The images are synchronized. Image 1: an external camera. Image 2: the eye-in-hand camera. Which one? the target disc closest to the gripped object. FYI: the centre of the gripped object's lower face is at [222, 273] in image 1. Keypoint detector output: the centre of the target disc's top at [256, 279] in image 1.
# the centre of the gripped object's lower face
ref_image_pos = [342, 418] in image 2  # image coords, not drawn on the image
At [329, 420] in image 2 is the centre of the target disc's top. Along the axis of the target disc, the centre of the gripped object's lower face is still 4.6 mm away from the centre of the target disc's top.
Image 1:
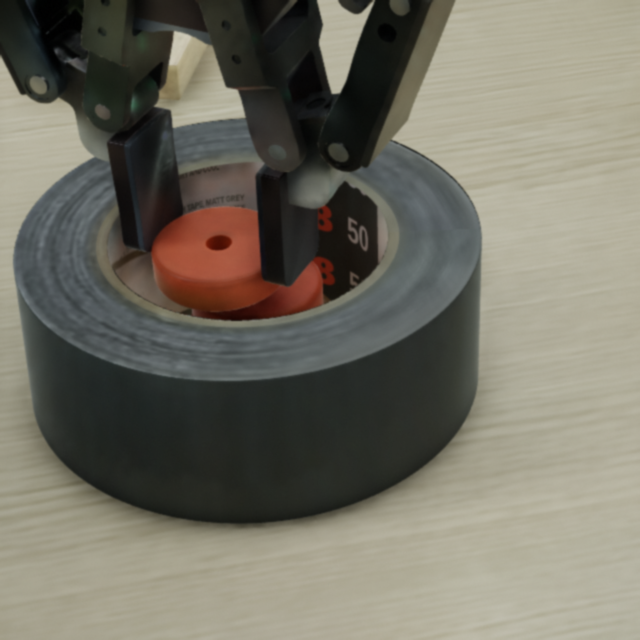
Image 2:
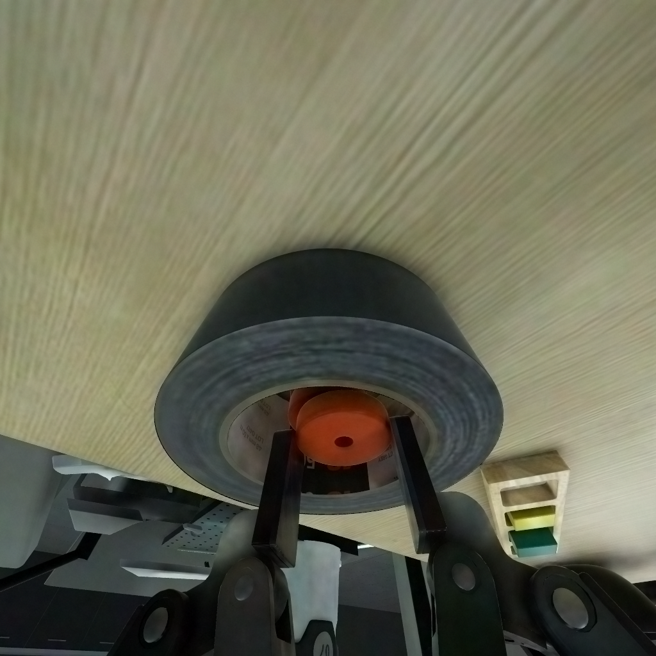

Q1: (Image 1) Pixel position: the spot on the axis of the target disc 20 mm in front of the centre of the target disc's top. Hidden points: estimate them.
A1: [252, 219]
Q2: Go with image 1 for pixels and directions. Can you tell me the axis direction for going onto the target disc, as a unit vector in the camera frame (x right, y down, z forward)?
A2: [0.03, 0.80, 0.59]
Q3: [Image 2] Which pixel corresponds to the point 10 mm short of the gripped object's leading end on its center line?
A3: [343, 441]
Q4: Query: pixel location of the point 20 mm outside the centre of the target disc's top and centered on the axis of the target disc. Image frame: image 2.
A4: [329, 466]
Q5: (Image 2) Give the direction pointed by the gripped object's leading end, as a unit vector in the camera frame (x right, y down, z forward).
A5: [-0.01, -0.57, 0.82]
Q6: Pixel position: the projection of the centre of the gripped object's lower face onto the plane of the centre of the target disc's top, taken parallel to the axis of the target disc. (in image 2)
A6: [341, 409]
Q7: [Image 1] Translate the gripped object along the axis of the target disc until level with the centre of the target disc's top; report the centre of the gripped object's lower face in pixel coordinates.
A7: [222, 286]
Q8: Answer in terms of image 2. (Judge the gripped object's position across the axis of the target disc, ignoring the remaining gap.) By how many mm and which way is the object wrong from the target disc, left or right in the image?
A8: 5.6 mm right
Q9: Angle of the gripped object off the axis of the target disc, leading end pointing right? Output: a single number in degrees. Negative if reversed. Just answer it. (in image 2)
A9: -1
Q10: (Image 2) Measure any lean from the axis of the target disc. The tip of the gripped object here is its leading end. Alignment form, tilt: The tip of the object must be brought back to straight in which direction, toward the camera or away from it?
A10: The tip must be brought back 2° toward the camera.
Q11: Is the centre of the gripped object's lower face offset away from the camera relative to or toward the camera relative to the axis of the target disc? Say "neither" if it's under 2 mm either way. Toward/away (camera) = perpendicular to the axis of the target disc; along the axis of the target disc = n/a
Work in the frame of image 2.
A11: toward
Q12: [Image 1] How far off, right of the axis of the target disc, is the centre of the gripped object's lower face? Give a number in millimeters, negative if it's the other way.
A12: -9.3
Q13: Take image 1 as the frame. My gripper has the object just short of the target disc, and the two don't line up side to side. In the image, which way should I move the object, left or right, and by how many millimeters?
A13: Right, 9.3 mm
